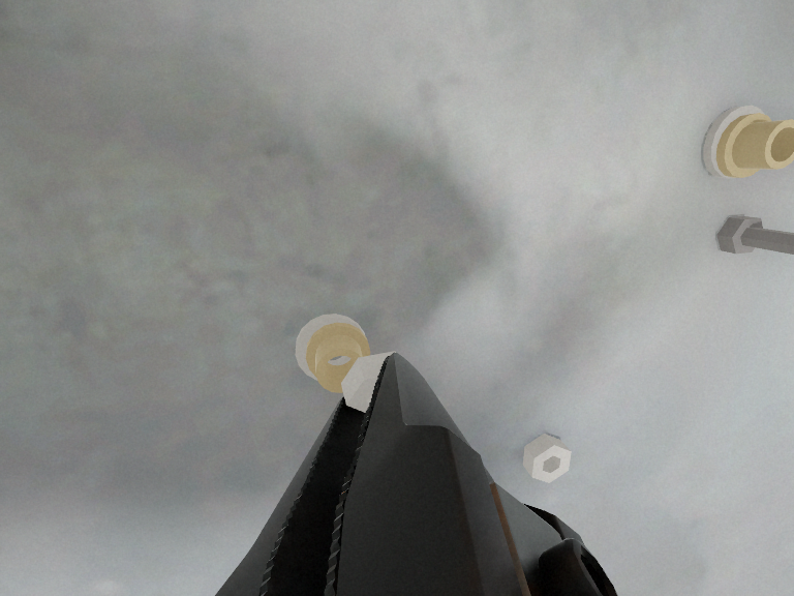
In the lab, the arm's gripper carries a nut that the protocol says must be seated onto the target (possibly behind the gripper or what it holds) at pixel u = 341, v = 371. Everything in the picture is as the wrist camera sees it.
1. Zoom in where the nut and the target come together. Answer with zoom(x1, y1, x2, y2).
zoom(300, 290, 480, 470)
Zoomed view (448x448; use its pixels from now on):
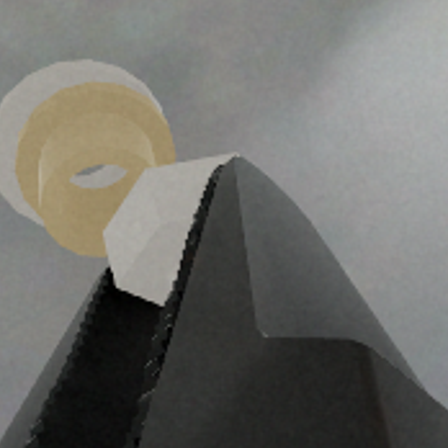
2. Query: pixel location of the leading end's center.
[191, 215]
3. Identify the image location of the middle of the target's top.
[102, 203]
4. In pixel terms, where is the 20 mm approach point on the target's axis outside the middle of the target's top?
[127, 361]
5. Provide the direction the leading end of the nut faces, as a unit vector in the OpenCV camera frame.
[-0.27, -0.59, 0.76]
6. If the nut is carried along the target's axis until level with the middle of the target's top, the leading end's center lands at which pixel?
[174, 162]
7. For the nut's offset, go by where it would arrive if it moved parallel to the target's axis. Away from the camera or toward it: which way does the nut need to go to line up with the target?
away
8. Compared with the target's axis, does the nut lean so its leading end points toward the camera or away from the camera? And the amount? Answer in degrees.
19° toward
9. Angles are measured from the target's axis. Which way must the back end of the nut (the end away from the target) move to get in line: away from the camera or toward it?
Toward it
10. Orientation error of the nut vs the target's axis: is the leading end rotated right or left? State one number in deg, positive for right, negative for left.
-1
